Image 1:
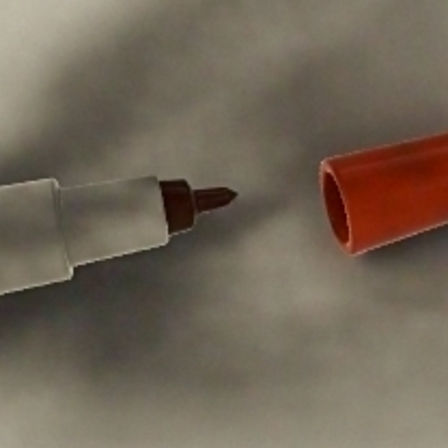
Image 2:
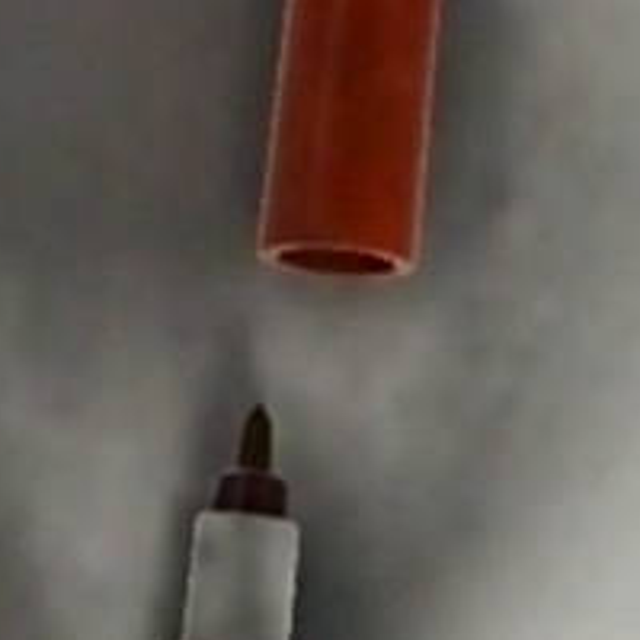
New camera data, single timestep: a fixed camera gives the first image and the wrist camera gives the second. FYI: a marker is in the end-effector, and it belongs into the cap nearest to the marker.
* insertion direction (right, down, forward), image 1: [0.93, -0.23, 0.29]
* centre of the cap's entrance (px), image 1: [335, 207]
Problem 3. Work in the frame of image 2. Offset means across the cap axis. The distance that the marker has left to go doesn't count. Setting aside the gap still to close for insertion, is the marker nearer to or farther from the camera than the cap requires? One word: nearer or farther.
nearer
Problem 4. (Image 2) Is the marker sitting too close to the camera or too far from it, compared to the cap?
Too close
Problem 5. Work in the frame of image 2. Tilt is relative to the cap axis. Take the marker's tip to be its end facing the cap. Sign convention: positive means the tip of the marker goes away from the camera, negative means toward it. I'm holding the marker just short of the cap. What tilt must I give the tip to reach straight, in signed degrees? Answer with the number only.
-5
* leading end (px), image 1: [239, 193]
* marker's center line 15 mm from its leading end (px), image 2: [245, 548]
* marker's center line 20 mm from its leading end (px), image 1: [107, 219]
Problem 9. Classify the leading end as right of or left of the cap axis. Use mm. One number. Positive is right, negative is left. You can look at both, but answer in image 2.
-6
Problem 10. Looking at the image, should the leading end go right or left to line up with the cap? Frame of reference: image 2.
right
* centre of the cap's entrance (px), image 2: [336, 262]
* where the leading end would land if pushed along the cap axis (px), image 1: [322, 172]
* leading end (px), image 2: [260, 401]
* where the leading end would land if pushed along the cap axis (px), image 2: [274, 252]
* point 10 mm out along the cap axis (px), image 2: [325, 367]
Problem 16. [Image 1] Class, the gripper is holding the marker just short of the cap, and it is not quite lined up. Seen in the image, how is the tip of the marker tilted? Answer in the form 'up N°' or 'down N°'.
down 4°
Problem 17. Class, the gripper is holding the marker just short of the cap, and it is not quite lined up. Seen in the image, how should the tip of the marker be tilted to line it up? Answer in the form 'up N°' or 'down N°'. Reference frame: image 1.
up 4°
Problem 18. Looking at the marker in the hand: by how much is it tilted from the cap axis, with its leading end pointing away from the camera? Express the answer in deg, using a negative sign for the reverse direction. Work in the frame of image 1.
+4
